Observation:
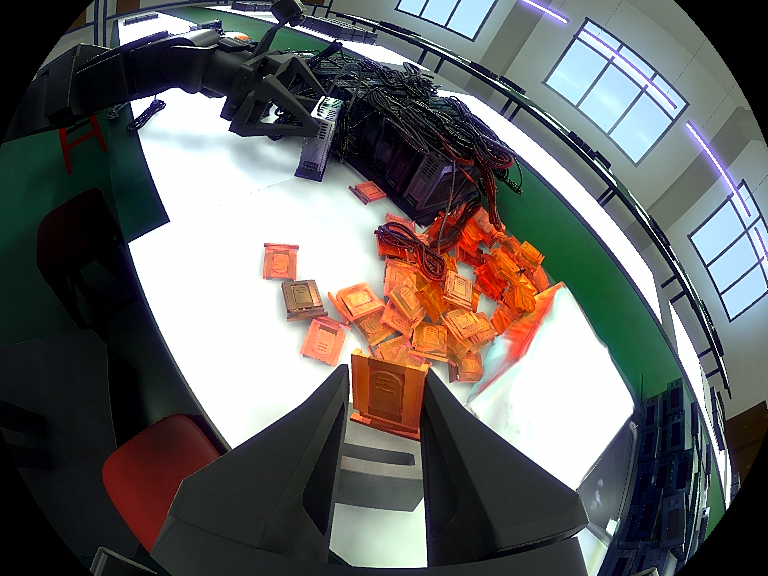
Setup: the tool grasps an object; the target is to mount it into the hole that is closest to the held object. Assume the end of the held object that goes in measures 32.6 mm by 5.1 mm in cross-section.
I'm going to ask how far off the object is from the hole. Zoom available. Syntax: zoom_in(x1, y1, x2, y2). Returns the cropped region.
zoom_in(300, 320, 460, 480)
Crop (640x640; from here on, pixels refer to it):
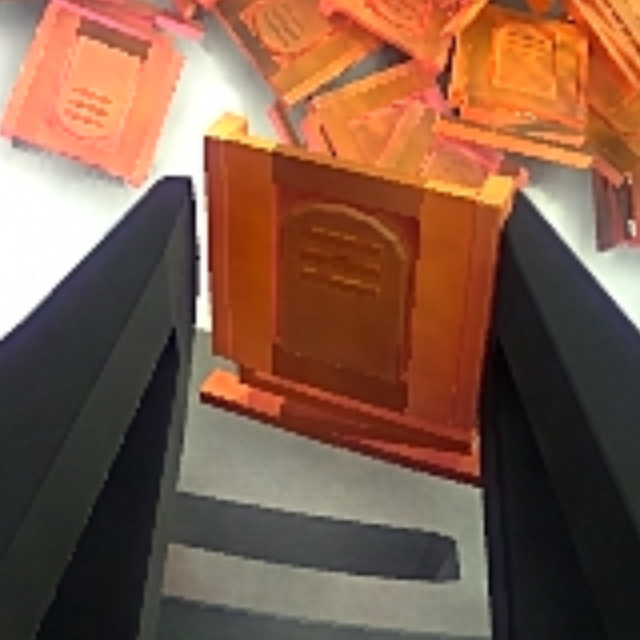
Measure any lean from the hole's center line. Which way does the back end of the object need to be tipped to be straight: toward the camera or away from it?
The back end needs to be tipped away from the camera.
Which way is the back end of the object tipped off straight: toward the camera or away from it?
The back end is tipped toward the camera.
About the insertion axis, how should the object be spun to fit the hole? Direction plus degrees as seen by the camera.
CCW 23.2°
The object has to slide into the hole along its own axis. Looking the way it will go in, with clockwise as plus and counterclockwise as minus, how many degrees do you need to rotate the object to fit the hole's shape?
-23.2°
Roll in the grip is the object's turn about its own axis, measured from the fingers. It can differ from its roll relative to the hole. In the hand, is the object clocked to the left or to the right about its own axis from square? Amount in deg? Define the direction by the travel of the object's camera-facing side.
left, 21.7°
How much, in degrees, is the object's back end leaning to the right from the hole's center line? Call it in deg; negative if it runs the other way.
-12.4
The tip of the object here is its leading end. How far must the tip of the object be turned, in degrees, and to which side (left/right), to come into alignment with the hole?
12.4 degrees, left
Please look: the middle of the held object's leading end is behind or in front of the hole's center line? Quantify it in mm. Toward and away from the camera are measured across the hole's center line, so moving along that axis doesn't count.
behind, 2 mm
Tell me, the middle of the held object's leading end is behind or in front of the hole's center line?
behind
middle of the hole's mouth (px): (308, 540)
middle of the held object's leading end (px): (343, 435)
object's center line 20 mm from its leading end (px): (349, 294)
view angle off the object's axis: 43.9°
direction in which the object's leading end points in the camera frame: [-0.02, 0.95, 0.30]
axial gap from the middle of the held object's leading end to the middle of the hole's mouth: 16 mm
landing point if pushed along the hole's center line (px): (308, 526)
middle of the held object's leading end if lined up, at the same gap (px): (344, 450)
